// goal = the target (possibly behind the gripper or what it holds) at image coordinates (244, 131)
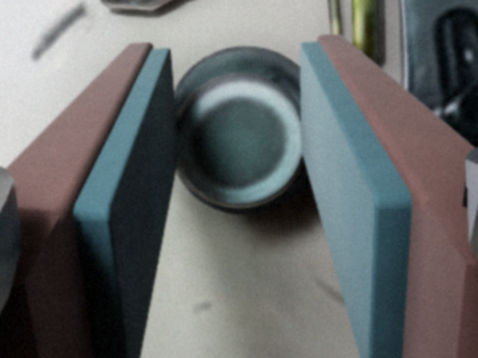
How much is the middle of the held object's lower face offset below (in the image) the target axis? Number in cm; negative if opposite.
0.2
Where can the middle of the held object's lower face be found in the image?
(239, 140)
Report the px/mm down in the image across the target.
5.1
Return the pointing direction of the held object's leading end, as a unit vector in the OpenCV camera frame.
[-0.01, -0.14, 0.99]
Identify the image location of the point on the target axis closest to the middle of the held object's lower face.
(240, 131)
